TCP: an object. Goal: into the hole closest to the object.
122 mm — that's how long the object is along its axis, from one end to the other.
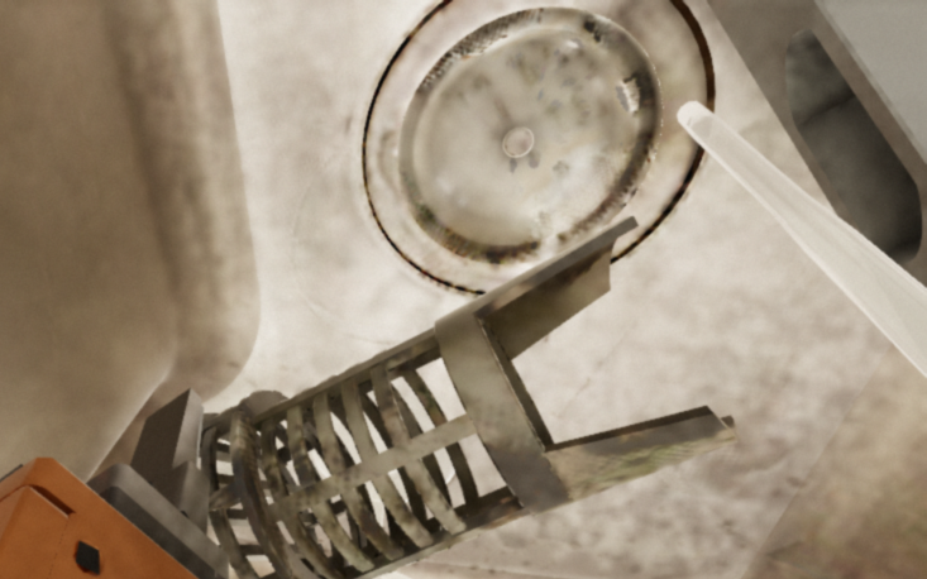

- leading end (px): (686, 323)
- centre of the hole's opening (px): (845, 150)
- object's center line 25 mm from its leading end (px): (569, 377)
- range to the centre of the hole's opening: 18.0 cm
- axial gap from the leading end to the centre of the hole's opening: 38.5 mm
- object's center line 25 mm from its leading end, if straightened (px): (565, 368)

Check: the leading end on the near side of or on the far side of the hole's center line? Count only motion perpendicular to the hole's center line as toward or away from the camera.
near side

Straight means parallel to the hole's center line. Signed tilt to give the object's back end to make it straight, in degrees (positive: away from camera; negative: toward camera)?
+8°

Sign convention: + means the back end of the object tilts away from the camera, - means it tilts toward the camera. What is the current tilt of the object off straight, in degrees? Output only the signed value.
-8

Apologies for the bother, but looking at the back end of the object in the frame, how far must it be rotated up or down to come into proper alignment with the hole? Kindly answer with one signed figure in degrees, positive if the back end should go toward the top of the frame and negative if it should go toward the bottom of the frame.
+4°
